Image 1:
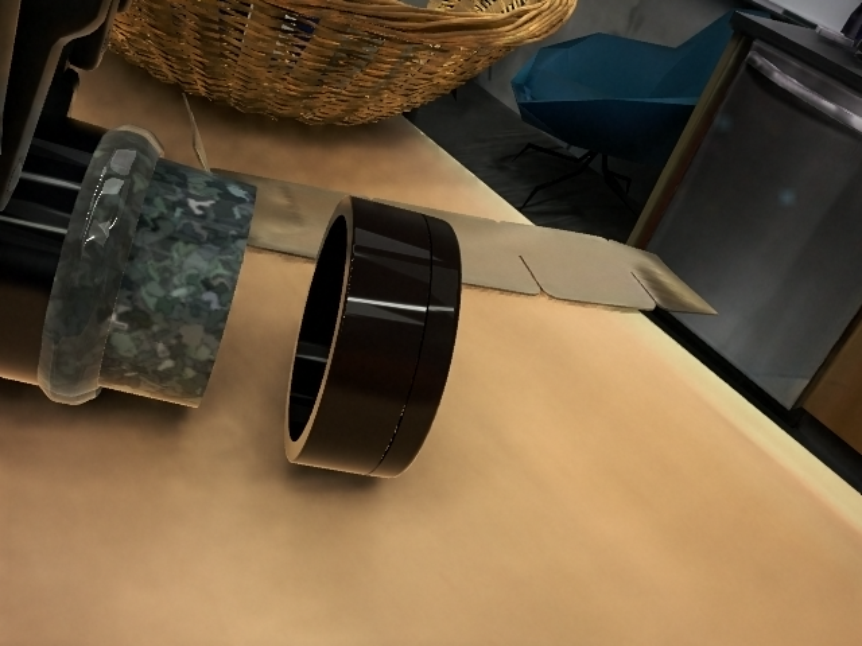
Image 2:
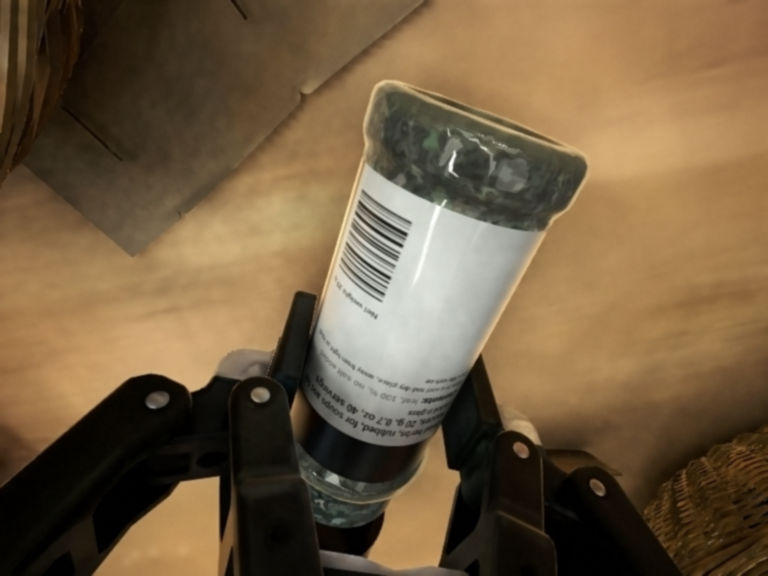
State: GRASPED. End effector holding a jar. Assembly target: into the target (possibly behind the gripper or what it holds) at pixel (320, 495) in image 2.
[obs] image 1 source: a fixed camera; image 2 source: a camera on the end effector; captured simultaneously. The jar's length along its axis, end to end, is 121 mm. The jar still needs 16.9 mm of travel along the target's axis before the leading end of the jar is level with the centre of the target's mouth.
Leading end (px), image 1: x=225, y=296
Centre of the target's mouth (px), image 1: x=315, y=327
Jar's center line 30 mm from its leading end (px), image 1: x=52, y=251
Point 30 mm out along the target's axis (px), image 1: x=148, y=292
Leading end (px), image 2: x=339, y=468
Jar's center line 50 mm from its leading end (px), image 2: x=383, y=362
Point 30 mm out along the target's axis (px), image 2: x=341, y=438
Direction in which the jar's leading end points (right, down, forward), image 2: [-0.31, 0.83, 0.47]
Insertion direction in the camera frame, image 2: [-0.30, 0.85, 0.43]
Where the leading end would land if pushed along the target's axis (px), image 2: x=327, y=498
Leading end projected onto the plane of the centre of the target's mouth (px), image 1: x=316, y=315
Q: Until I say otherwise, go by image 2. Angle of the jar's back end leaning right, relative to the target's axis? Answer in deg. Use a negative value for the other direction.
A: 1.3
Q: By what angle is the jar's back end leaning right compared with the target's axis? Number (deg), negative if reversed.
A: 1.3
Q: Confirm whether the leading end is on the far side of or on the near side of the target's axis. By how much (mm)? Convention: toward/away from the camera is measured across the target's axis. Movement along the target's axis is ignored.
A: Near side, 0.2 mm
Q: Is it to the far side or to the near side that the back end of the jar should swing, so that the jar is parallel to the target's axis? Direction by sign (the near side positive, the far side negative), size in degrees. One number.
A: -2.4
